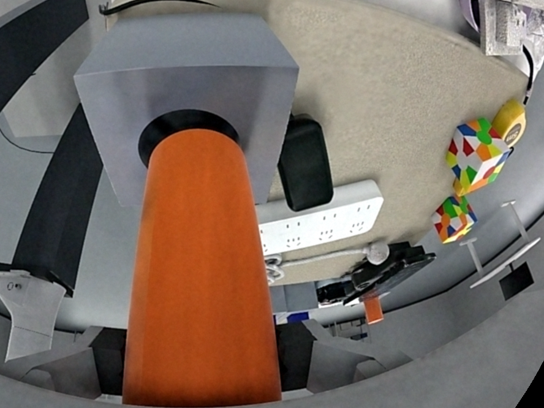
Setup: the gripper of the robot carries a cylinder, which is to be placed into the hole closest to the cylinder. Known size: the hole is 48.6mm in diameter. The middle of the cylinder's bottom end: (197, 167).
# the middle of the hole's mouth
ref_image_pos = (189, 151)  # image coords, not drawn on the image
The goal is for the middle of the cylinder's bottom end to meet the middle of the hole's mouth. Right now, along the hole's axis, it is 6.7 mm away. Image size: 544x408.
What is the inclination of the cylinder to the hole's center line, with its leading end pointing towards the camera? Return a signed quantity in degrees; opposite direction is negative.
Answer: -3.6
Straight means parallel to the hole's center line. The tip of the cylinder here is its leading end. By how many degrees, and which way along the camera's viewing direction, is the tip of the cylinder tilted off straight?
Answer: 3.6° away from the camera
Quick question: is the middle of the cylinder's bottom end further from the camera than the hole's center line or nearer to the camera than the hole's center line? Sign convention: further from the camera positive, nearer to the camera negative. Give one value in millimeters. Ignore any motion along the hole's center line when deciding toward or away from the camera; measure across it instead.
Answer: 4.2
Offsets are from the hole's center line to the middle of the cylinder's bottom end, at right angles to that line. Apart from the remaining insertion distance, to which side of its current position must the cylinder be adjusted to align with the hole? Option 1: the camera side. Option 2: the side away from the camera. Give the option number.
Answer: 1
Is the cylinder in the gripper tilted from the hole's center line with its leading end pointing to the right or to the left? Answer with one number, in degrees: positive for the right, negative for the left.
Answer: 0.1
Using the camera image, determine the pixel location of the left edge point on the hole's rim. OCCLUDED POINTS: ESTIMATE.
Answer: (138, 152)
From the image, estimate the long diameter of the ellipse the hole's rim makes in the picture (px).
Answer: 103
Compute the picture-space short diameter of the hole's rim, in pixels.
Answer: 75
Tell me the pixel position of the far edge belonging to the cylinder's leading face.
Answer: (197, 198)
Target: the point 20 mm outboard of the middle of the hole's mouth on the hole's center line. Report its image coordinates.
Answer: (189, 183)
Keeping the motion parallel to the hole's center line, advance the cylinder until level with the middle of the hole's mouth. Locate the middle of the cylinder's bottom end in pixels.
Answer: (197, 157)
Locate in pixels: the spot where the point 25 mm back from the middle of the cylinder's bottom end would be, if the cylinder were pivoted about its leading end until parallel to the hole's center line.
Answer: (198, 211)
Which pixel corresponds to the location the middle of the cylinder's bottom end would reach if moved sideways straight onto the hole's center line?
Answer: (189, 161)
